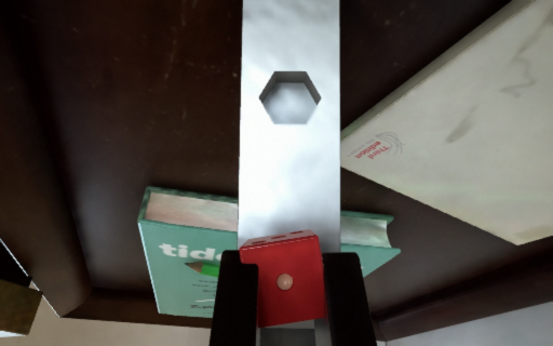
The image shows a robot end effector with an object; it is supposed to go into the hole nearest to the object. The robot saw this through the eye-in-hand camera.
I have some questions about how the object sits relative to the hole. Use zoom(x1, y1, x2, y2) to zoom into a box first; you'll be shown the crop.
zoom(130, 86, 390, 346)
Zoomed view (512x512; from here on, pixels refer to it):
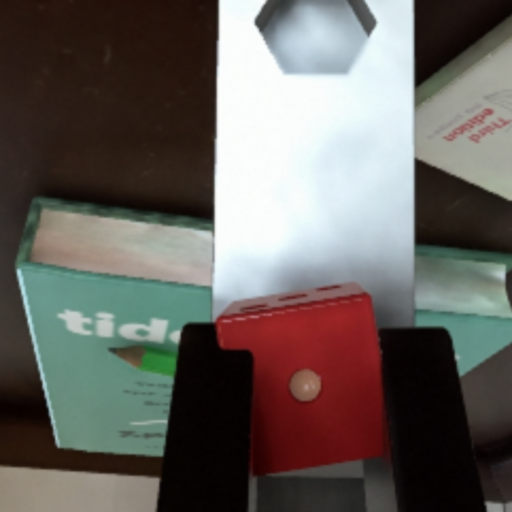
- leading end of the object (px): (304,356)
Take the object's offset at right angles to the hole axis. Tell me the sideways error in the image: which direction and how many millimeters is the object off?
Left, 0.9 mm
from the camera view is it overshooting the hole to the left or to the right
to the left
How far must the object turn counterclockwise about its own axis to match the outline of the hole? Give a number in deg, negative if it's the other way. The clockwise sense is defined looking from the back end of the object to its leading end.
-10
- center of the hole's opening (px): (311,409)
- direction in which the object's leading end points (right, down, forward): [0.01, 0.08, 1.00]
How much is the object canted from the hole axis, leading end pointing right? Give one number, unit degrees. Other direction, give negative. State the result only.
0
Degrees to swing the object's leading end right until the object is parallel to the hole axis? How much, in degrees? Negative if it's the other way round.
0
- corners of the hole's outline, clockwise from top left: (247,342), (376,344), (376,478), (245,475)
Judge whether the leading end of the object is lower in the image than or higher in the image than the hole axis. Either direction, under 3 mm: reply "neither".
higher
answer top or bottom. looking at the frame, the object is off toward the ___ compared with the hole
top
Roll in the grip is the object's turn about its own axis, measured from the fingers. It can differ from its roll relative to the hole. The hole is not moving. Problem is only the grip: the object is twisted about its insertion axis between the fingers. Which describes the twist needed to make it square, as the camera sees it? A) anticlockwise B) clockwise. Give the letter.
B
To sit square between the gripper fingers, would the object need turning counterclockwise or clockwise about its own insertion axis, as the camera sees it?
Clockwise
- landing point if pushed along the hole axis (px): (303,345)
